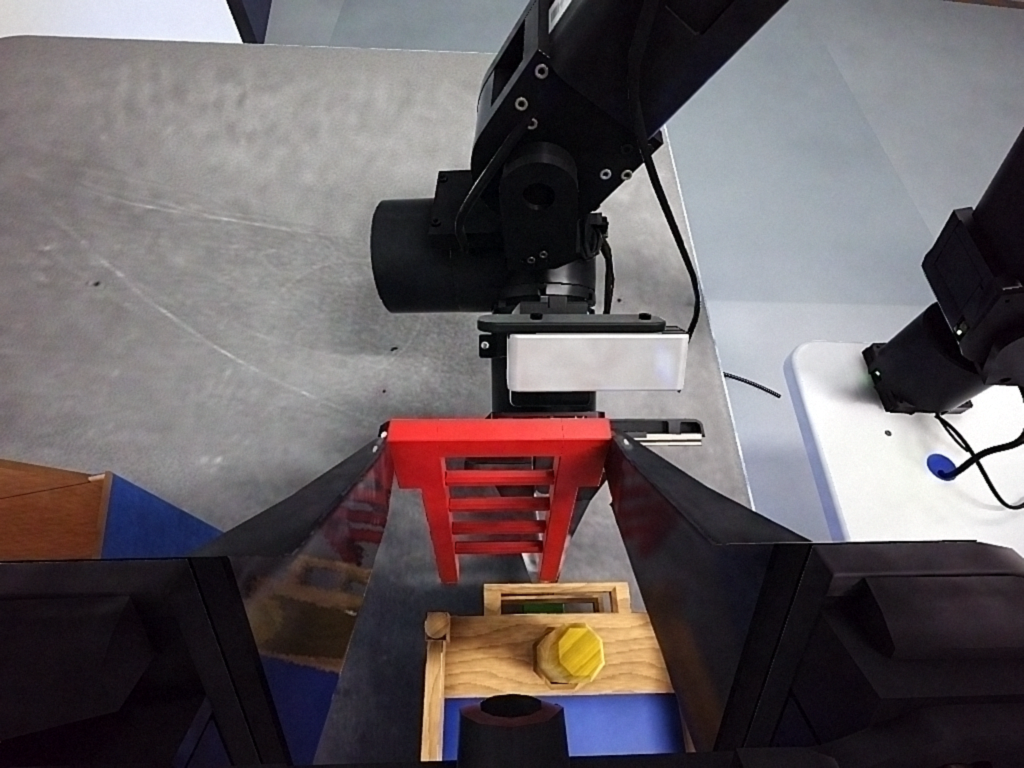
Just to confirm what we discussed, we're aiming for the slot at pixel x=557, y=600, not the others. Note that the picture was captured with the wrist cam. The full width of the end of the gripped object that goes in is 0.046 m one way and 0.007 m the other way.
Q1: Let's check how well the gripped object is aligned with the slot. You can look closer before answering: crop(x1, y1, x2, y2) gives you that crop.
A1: crop(340, 280, 740, 680)
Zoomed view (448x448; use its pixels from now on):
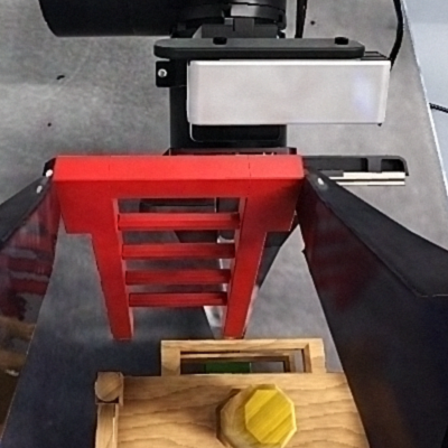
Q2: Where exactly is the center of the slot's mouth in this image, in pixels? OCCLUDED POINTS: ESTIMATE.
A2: (243, 359)
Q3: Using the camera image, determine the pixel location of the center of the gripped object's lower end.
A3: (177, 333)
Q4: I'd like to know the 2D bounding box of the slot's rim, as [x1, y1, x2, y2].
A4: [176, 343, 309, 375]
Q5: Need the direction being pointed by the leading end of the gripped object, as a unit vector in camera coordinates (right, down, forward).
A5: [-0.02, 0.67, 0.74]
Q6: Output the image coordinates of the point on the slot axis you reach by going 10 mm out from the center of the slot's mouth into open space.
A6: (246, 355)
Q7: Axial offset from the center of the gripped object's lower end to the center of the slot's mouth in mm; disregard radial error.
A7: Can't tell exactly when looking along the axis: about 0 to 18 mm. A look from the side would help.
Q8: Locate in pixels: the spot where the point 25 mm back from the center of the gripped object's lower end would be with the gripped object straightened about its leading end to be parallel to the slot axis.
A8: (178, 320)
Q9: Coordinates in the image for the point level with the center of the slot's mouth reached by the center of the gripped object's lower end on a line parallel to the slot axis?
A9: (177, 338)
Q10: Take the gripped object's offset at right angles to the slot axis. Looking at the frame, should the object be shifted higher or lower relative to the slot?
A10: Lower
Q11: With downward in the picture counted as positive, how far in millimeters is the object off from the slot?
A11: -7.4 mm
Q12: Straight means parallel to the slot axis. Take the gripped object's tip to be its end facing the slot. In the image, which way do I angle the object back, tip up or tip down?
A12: Tip up
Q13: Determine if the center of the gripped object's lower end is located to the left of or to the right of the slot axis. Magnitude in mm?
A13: left, 24.8 mm
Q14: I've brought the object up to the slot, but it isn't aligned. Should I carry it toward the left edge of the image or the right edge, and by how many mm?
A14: The right edge, 24.8 mm
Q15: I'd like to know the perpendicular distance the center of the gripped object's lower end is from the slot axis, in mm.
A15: 25.9 mm
